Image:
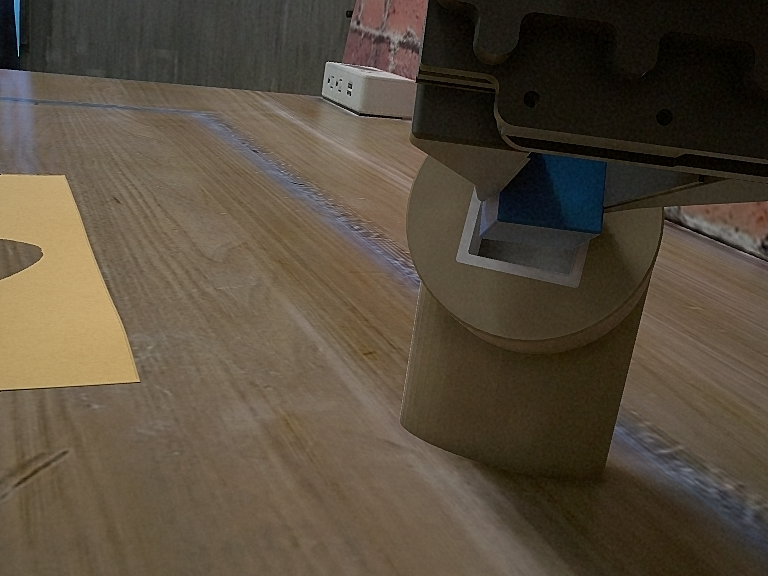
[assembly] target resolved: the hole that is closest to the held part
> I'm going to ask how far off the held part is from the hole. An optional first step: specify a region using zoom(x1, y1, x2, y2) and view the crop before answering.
zoom(340, 60, 630, 350)
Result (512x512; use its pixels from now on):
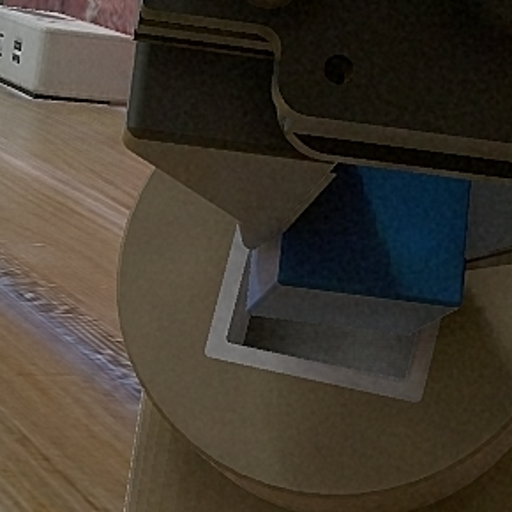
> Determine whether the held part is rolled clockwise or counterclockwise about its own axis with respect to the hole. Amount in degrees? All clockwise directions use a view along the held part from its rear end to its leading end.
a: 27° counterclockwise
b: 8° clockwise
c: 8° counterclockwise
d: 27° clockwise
c
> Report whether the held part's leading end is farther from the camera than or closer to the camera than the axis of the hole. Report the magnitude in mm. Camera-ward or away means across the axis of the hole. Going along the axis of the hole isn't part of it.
farther, 3.2 mm
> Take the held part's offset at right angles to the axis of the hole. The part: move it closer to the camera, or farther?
Closer
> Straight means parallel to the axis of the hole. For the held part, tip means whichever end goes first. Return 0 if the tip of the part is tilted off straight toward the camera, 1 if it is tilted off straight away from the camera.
1
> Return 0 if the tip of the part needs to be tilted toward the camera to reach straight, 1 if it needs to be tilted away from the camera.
0
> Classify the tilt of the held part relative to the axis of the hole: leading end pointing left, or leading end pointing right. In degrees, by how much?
left, 16°
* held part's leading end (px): [336, 243]
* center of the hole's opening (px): [336, 273]
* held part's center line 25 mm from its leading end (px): [379, 204]
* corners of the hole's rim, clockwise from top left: [269, 170], [449, 203], [406, 381], [225, 342]
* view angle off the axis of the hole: 15°
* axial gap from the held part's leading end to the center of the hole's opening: 4.6 mm
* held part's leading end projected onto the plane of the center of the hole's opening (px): [338, 251]
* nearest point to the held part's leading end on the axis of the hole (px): [333, 266]
